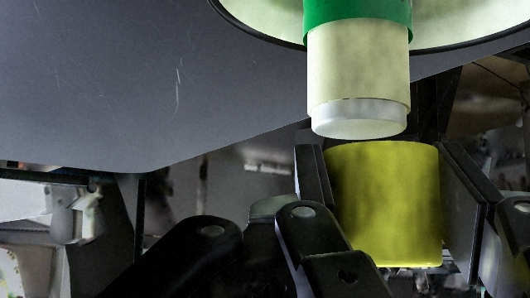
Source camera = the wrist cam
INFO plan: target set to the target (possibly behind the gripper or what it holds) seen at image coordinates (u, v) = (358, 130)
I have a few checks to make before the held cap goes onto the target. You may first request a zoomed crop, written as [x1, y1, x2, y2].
[280, 88, 490, 298]
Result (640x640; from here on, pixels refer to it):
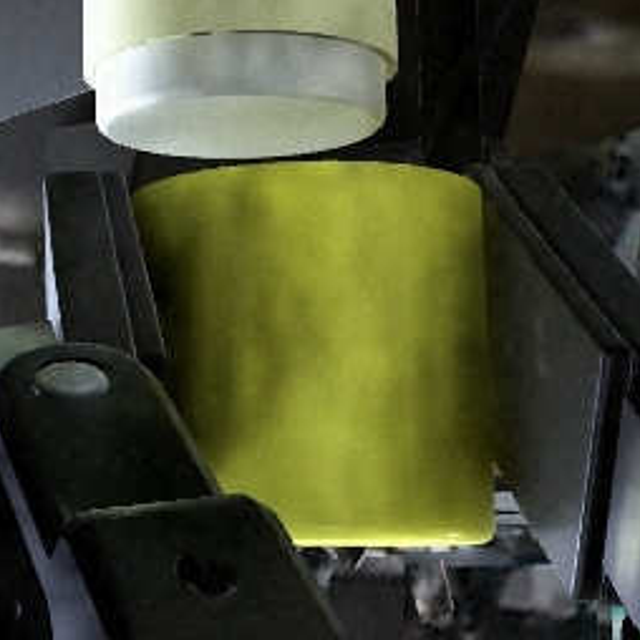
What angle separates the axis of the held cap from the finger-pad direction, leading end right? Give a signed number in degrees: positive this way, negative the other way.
1.8
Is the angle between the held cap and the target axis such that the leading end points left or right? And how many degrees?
0.8° left
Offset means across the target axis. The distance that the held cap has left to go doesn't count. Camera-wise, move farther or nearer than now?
Nearer
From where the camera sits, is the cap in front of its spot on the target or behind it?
behind
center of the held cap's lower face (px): (302, 197)
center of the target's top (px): (239, 129)
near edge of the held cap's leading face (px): (304, 160)
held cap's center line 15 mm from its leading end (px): (307, 368)
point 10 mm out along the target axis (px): (240, 243)
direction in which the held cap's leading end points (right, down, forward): [0.01, -0.98, 0.20]
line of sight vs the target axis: 76.3°
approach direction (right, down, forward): [0.02, -0.98, 0.21]
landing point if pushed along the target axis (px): (301, 139)
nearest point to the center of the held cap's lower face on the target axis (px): (240, 188)
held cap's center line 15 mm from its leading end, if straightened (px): (304, 368)
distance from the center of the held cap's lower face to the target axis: 6.6 mm
